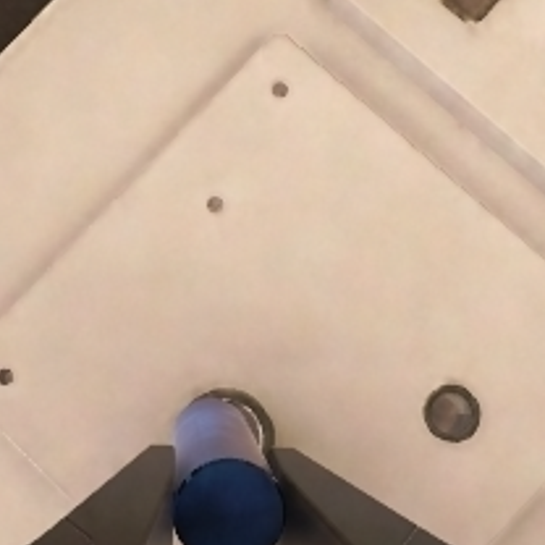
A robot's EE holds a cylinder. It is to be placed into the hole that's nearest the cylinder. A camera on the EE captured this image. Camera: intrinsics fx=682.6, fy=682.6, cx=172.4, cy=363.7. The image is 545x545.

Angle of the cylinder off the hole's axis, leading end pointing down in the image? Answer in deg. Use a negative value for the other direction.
-12
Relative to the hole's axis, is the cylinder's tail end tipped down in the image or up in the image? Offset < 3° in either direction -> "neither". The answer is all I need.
down
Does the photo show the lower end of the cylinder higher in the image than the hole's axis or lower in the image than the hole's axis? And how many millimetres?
higher, 1 mm
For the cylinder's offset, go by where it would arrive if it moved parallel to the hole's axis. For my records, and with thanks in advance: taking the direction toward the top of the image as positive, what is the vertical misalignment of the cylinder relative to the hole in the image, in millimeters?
+1 mm
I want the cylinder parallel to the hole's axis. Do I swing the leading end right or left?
right
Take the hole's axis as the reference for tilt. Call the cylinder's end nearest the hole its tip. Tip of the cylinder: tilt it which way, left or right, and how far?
2° to the right
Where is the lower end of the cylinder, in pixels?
(210, 434)
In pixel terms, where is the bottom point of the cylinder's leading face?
(210, 471)
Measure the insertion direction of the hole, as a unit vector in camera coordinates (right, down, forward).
[0.04, 0.08, 1.00]
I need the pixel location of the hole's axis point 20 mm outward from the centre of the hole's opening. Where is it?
(226, 441)
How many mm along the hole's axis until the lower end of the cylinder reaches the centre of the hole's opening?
Unclear from nearly end-on: roughly 0 to 16 mm. A side view would help.
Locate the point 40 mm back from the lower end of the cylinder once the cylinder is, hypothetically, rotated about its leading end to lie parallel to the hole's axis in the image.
(213, 440)
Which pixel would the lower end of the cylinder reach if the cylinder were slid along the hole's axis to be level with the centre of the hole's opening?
(210, 434)
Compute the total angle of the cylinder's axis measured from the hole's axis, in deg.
12°
